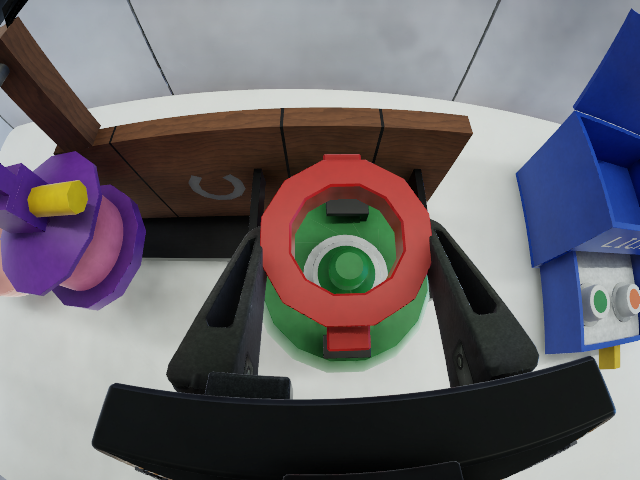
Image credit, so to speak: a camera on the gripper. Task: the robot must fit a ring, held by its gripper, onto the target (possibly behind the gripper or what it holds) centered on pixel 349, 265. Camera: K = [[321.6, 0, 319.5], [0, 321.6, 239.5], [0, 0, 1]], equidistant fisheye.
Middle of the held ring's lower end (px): (345,246)
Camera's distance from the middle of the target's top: 16.1 cm
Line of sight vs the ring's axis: 15°
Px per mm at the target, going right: 2.0
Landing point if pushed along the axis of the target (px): (339,268)
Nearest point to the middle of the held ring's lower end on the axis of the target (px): (357,243)
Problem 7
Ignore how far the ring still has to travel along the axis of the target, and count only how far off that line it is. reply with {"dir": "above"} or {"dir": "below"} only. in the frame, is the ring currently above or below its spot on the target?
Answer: {"dir": "below"}
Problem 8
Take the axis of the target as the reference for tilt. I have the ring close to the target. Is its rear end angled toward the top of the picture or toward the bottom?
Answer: Bottom
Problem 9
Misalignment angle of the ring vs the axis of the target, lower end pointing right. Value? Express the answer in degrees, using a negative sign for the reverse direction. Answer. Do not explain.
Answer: 1
